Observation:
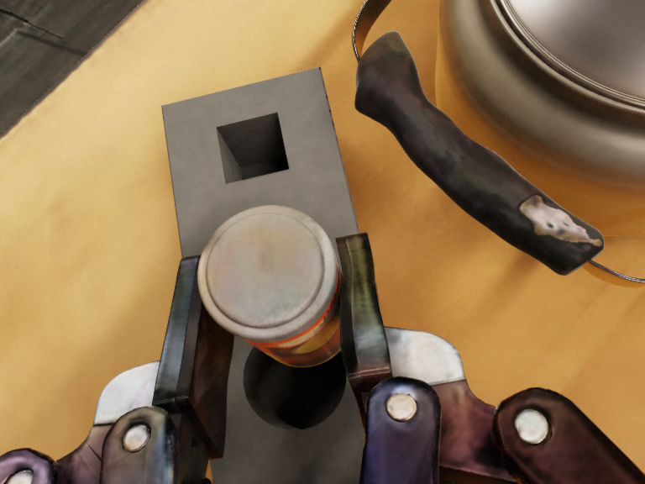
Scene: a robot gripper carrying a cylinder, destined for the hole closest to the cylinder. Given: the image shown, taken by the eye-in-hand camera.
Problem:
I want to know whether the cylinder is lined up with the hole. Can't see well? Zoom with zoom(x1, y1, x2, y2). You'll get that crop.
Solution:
zoom(150, 144, 490, 484)
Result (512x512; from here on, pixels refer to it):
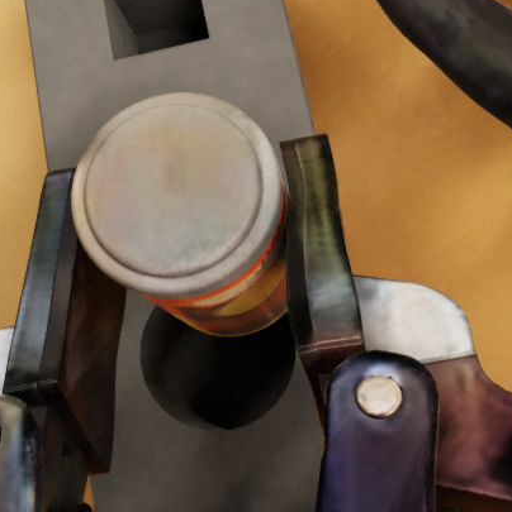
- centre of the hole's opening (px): (217, 349)
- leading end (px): (232, 261)
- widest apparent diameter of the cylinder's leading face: 152 px
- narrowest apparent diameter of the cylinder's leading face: 145 px
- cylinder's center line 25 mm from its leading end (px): (207, 230)
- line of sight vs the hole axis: 10°
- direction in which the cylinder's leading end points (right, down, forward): [0.12, 0.31, 0.94]
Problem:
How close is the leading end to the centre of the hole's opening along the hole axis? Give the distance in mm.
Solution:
Can't tell exactly when looking along the axis: roughly 0 to 12 mm. A side view would help.
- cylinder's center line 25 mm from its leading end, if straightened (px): (208, 232)
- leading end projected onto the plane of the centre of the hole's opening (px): (234, 263)
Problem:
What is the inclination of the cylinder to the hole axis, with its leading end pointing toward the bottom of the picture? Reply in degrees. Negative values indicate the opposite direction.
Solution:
1
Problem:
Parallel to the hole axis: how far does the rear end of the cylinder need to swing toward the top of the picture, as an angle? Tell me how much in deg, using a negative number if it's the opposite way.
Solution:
-1
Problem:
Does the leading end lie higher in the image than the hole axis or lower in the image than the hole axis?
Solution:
higher
